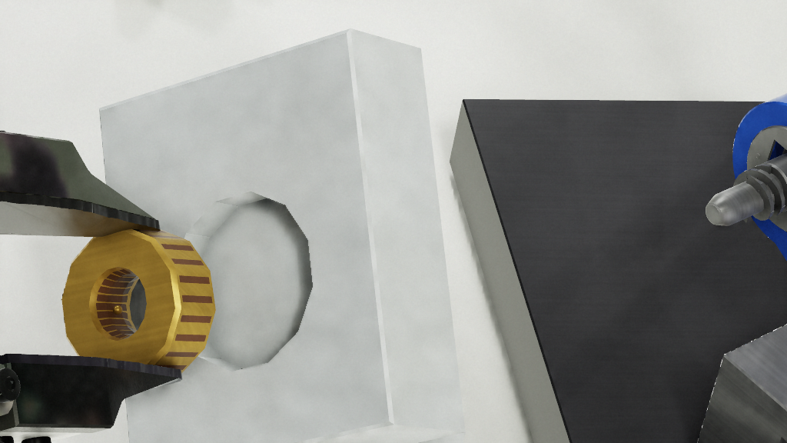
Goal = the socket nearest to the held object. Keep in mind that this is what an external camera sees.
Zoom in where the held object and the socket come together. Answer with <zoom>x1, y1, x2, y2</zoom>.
<zoom>0, 3, 440, 443</zoom>
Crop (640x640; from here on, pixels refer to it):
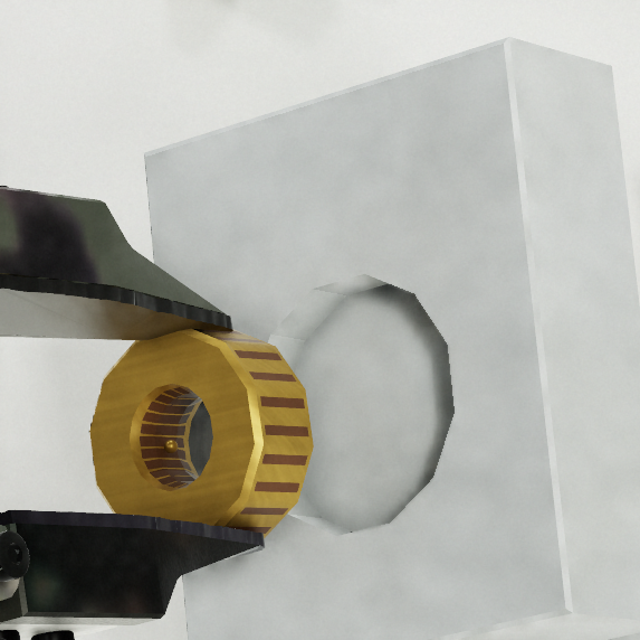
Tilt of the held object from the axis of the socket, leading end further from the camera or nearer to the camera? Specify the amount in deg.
Further, 2 degrees
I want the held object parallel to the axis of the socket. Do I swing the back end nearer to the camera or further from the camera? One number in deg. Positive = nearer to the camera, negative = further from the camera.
-2
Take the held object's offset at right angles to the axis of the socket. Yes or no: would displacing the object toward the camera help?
Yes
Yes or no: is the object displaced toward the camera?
No
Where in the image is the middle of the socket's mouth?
(350, 404)
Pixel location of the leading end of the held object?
(229, 440)
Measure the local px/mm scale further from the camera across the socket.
6.0
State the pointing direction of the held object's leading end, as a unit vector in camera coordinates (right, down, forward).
[0.56, 0.05, 0.83]
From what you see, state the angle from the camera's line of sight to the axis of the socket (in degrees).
39 degrees
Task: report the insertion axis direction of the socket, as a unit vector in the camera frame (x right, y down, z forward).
[0.58, 0.12, 0.80]
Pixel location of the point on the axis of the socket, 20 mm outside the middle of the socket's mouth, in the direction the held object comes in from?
(251, 388)
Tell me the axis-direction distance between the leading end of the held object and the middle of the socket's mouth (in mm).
6 mm
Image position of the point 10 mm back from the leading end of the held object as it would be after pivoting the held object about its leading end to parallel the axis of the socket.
(179, 432)
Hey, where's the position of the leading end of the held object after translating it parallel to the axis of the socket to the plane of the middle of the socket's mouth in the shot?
(260, 444)
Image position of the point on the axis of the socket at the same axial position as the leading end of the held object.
(319, 399)
